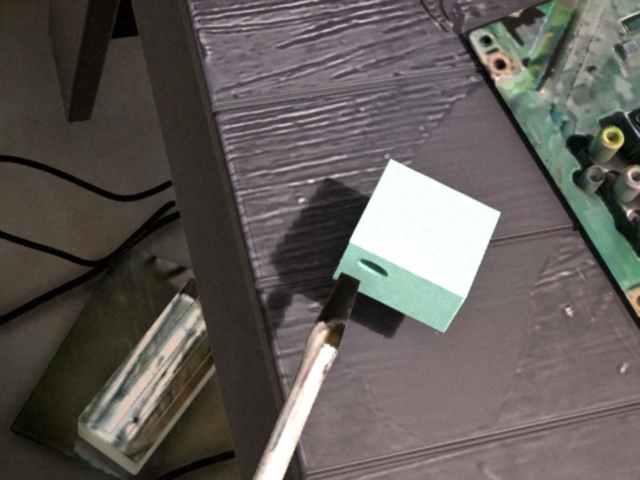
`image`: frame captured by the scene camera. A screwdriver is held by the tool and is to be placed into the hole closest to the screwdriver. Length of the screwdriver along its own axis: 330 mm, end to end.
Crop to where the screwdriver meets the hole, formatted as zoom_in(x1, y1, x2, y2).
zoom_in(300, 220, 400, 320)
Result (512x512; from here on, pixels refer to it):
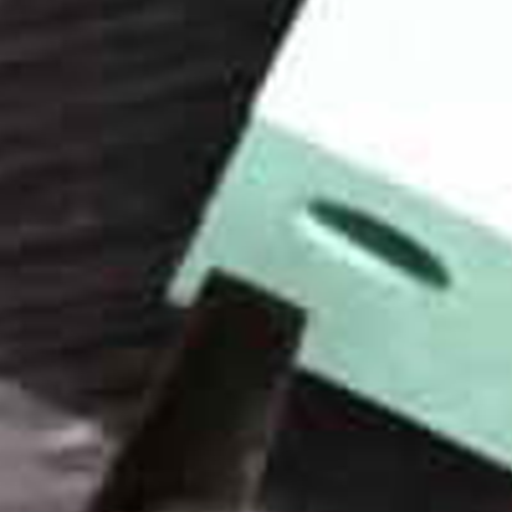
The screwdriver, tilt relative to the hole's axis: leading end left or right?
left
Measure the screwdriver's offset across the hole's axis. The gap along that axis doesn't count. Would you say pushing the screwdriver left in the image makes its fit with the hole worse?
Yes
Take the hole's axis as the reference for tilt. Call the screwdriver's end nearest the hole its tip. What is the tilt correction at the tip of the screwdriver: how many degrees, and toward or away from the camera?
6° away from the camera
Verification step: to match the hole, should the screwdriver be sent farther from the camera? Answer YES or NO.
NO
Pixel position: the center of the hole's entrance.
(370, 245)
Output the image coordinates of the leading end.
(260, 290)
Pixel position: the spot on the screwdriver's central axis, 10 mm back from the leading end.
(200, 435)
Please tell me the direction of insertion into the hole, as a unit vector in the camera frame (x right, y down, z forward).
[0.36, -0.69, 0.63]
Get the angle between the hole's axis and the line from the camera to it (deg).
51 degrees
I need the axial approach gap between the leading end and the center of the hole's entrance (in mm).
3.0 mm
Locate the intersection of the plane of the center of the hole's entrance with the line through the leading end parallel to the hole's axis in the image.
(278, 252)
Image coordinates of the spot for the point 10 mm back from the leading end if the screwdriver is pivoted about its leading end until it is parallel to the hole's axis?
(196, 421)
